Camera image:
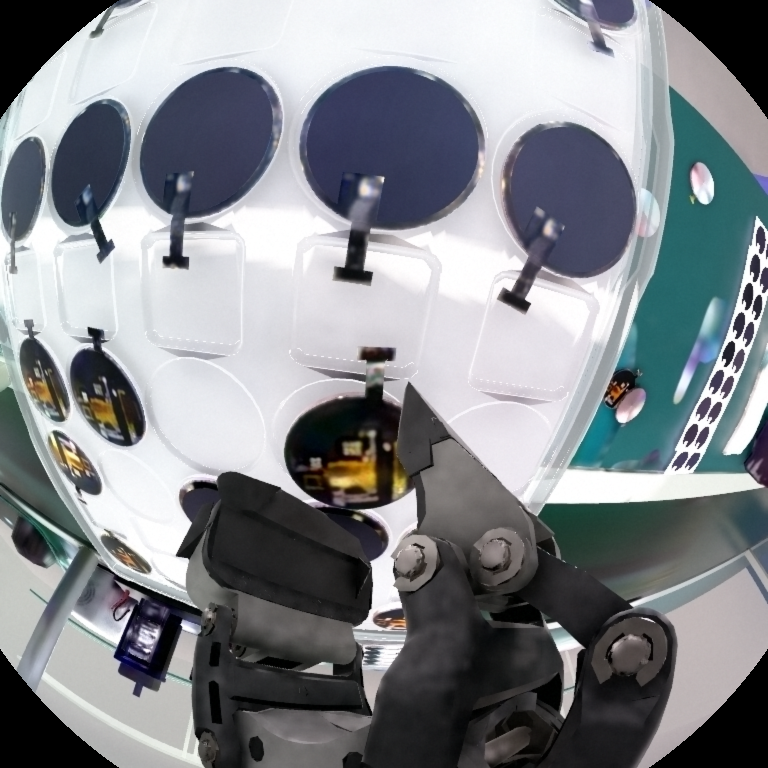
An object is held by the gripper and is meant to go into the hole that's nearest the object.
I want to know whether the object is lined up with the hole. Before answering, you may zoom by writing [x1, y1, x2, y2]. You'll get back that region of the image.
[200, 280, 500, 580]
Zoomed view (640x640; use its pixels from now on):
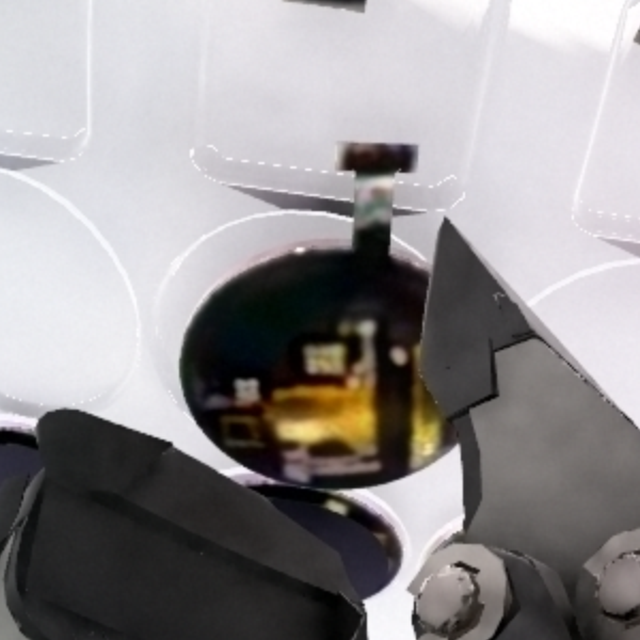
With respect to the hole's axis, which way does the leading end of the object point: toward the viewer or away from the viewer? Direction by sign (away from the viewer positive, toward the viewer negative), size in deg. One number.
+2
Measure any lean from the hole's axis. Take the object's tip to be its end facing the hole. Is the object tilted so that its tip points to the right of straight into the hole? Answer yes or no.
no
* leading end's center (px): (335, 373)
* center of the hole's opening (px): (306, 359)
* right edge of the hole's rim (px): (465, 379)
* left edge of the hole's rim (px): (149, 334)
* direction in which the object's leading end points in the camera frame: [-0.07, -0.44, 0.89]
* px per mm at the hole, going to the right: 6.6
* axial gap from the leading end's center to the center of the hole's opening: 0.003 m
